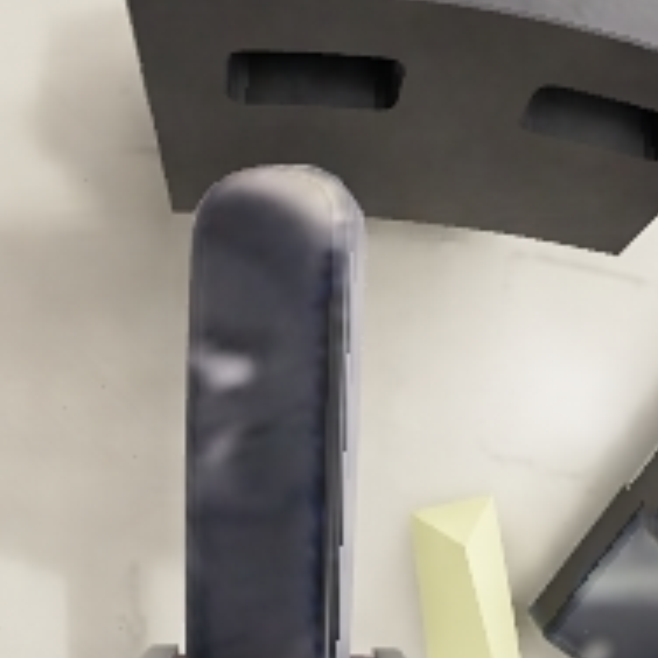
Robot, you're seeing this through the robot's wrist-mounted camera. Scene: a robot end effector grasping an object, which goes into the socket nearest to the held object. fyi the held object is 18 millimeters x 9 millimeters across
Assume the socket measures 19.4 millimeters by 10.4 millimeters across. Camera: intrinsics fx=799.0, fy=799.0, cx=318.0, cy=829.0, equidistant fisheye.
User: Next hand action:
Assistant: Tilt the object's tail end 12° nearer to the camera, pivoting on its leading end. Roll it 17° clockwise, as seen from its tail end. Move the object 2.9 mm to the right and 3.4 mm nearer to the camera. Then push it straight in.
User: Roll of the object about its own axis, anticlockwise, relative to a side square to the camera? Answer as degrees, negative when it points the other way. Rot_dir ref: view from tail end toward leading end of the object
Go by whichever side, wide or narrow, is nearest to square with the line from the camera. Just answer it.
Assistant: +17
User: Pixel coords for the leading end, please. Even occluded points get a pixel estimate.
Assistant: (281, 174)
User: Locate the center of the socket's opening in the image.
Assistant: (313, 80)
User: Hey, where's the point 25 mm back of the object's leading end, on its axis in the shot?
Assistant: (274, 381)
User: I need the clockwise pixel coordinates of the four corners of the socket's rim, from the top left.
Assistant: (223, 50), (408, 60), (394, 112), (226, 103)
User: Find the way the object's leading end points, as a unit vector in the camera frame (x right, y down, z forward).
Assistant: [0.03, -0.91, -0.42]
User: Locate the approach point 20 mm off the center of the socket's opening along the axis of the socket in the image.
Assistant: (306, 215)
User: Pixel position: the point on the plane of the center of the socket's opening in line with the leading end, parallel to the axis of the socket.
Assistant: (286, 96)
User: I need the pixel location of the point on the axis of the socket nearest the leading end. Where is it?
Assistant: (309, 159)
